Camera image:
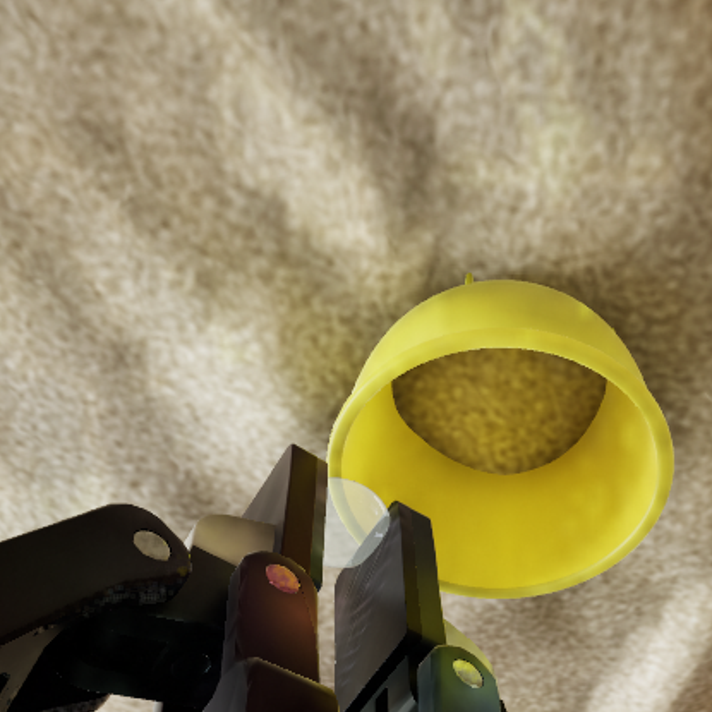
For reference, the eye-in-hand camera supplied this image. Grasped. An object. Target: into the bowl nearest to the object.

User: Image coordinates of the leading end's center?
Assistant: (338, 512)
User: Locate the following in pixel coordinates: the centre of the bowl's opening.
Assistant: (495, 482)
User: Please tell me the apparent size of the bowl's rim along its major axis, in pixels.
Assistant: 317 px
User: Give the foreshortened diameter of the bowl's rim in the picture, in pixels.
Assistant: 242 px
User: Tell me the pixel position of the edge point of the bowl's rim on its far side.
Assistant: (478, 591)
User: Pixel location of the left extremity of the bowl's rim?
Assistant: (340, 469)
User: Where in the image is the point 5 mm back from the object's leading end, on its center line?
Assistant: (334, 530)
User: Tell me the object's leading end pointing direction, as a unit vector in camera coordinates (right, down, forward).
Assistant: [0.12, -0.67, 0.73]
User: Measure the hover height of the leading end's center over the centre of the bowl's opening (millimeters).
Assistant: 5.2 mm
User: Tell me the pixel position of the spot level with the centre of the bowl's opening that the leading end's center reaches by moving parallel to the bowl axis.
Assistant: (341, 492)
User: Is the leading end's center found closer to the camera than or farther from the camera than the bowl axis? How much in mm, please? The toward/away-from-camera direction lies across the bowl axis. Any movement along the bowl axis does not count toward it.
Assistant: farther, 5.4 mm
